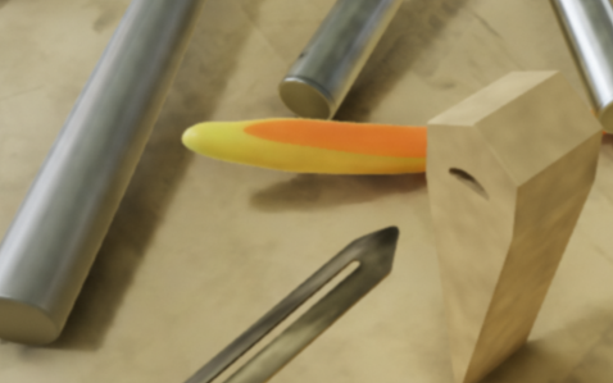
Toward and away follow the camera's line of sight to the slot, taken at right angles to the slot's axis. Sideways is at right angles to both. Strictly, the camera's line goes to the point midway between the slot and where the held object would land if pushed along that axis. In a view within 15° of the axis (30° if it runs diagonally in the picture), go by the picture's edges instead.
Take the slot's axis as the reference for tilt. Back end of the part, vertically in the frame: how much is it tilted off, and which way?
8°, down

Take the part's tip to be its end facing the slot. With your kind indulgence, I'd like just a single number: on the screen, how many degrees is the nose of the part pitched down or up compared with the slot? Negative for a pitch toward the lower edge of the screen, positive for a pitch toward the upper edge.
+8°

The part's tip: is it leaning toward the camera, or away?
toward

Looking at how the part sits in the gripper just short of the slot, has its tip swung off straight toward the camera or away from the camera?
Its tip has swung 10° toward the camera.
